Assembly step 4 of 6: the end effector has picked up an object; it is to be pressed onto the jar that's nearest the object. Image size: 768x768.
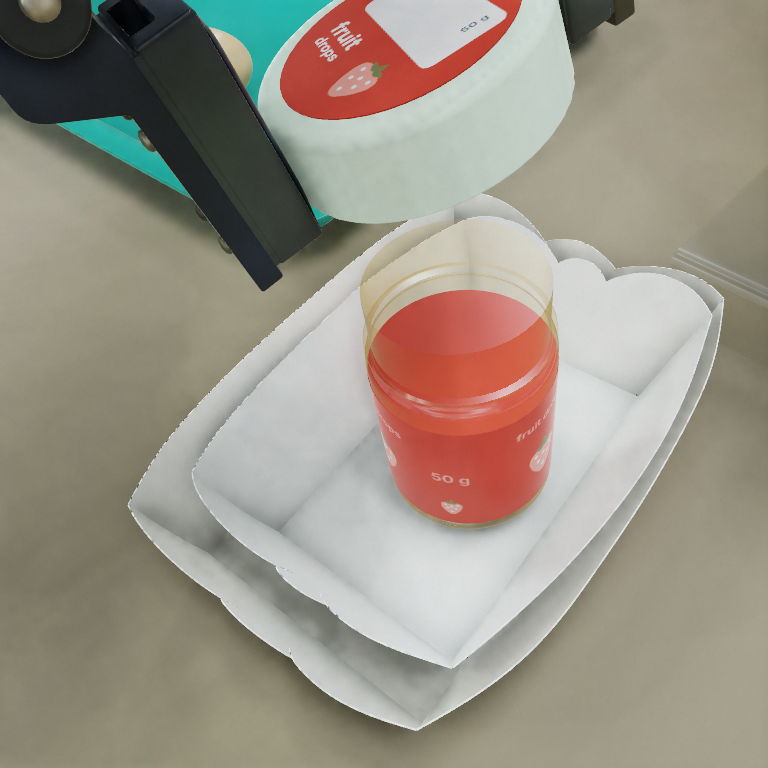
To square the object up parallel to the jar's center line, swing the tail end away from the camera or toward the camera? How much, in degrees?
away, 1.0 degrees

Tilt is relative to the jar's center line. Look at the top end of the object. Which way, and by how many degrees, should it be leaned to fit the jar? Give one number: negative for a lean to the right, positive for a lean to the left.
-13.8°

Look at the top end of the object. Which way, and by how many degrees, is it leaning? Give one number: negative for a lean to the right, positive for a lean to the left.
+13.8°

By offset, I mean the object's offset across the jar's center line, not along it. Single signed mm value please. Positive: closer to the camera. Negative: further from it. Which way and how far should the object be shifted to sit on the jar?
-5.8

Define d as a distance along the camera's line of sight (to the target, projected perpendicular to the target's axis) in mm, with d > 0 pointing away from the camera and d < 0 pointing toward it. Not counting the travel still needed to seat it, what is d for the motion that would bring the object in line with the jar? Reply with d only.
5.8

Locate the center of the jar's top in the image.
[454, 281]

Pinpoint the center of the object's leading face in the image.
[427, 120]

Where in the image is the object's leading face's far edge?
[420, 46]

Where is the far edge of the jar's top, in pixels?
[448, 218]

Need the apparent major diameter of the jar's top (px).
195 px

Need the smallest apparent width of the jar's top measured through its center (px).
136 px

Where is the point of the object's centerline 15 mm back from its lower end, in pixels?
[399, 49]

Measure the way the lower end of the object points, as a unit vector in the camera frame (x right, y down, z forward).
[0.37, 0.56, 0.74]

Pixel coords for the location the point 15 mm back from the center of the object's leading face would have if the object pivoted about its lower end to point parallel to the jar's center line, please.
[419, 43]

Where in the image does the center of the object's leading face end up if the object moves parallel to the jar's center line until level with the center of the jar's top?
[446, 299]
